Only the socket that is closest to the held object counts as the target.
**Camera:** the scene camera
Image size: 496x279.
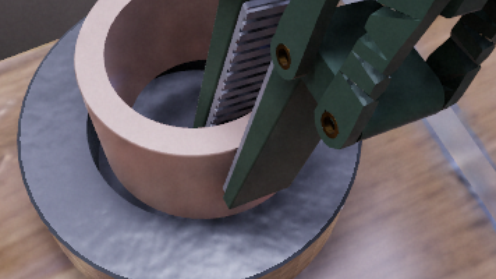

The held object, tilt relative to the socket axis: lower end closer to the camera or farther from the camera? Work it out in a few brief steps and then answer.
If it were straight, the held object would be seen about 27° from end-on
It's seen about 30° from end-on
Its upper end leans 30 - 27 = 3° farther from the camera, so its lower end points closer to the camera
Answer: closer
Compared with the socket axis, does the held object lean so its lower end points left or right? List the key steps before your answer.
Lower end at (206, 123)
50 mm back along its center line: (197, 47)
If it were straight, that would be at (203, 53)
The difference has a component of 6.0 px left
At about 3.11 px/mm, that's 6.0 / 3.11 = 1.9 mm
Its upper end leans asin(1.9 / 50) = 2° that way, so its lower end points right
Answer: right
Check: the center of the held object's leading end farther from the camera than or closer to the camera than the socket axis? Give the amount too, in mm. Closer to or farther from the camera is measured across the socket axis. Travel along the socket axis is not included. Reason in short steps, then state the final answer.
Lower end at (206, 123), socket at (192, 120)
Gap along the axis ≈ 4.9 mm
Pushed straight in, it lands at (206, 129)
Its miss has a component of 10.0 px closer to the camera
Scale that way ≈ 2.28 px/mm
Offset = 10.0 / 2.28 = 4.4 mm
Answer: 4.4 mm closer
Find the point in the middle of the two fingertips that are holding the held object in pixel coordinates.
(242, 156)
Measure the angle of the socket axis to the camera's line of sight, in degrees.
27
